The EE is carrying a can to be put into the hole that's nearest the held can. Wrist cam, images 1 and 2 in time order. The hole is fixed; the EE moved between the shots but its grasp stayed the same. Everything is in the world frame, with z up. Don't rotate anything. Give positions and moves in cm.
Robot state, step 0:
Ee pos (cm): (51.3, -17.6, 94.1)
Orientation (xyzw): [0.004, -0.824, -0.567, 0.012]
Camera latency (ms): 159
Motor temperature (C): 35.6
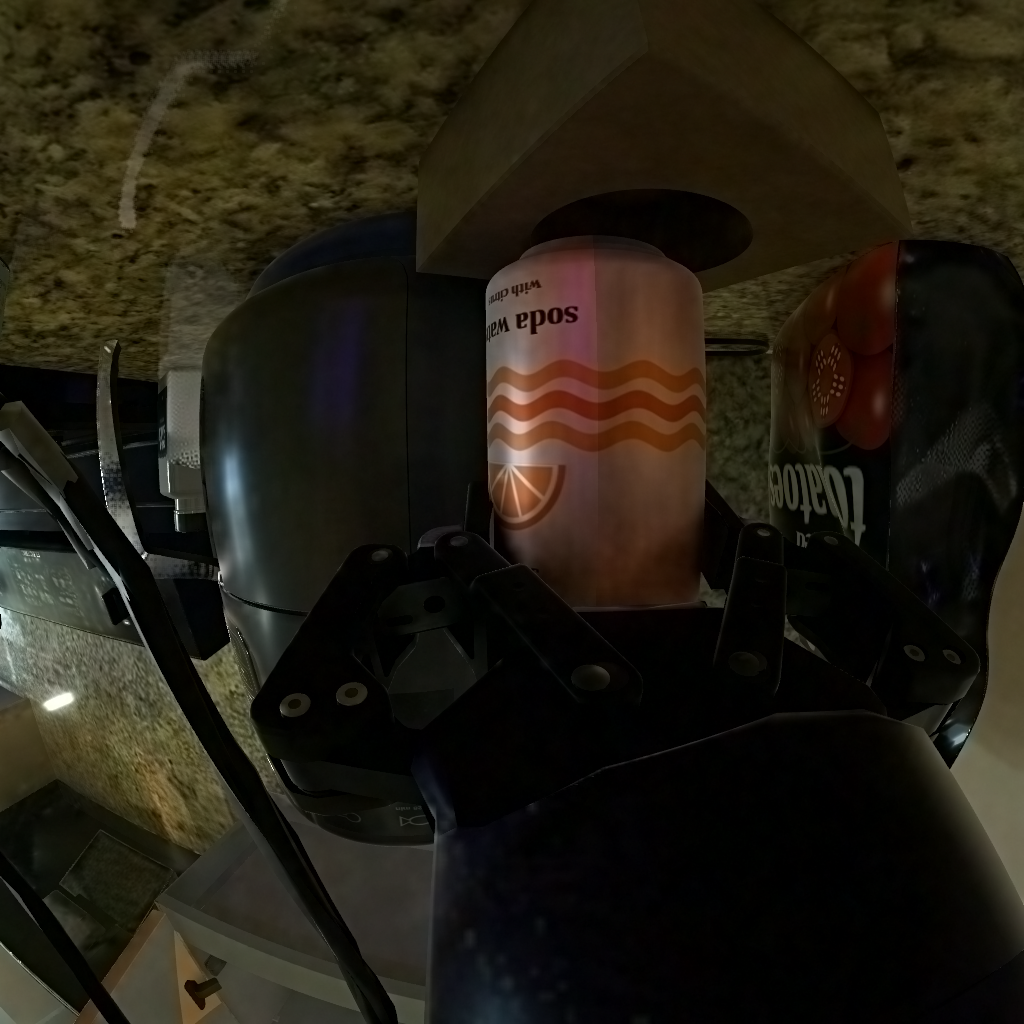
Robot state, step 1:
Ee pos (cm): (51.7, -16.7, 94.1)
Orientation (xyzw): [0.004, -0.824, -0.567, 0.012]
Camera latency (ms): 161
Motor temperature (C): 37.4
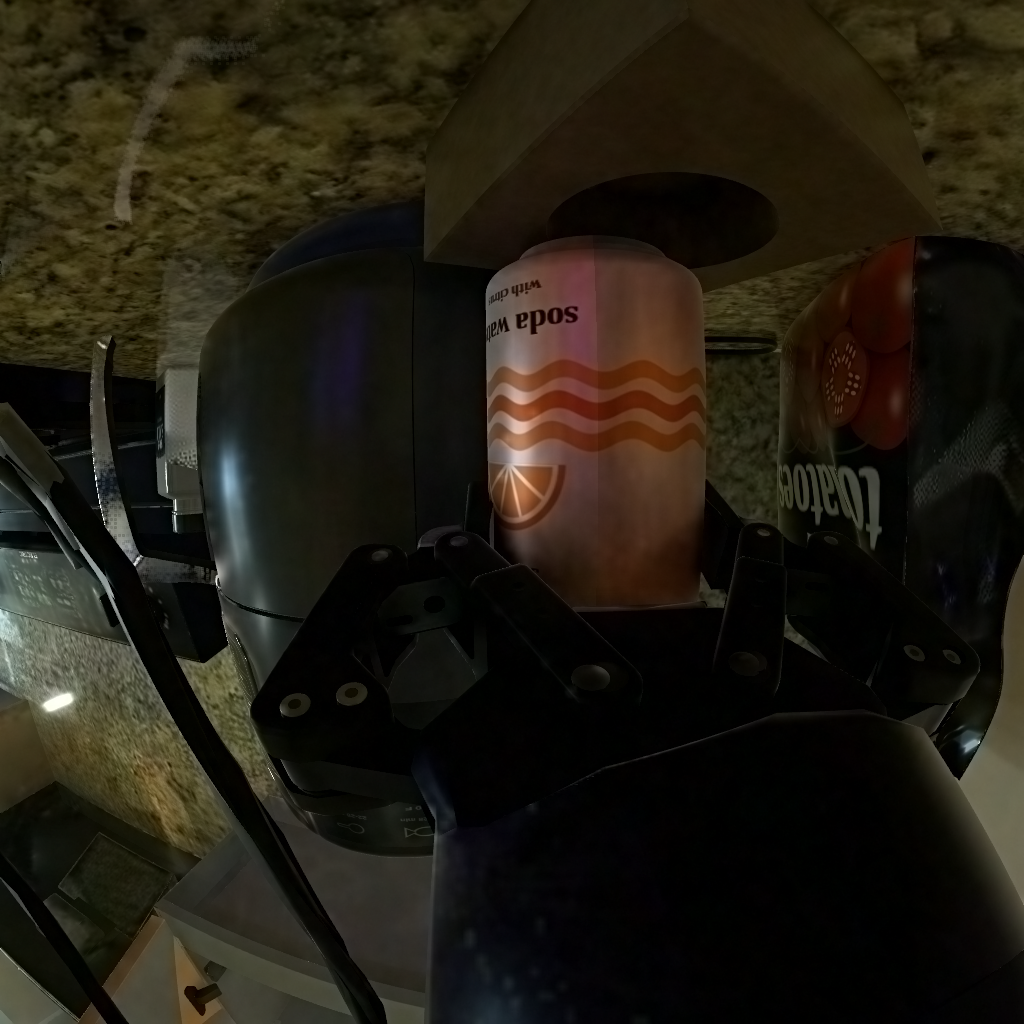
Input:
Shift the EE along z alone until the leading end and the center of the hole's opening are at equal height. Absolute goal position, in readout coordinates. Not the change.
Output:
(51.7, -16.7, 93.8)
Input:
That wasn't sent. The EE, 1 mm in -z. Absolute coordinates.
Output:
(51.7, -16.7, 94.0)
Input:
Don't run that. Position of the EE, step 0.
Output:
(51.3, -17.6, 94.1)
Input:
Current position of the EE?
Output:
(51.7, -16.7, 94.1)
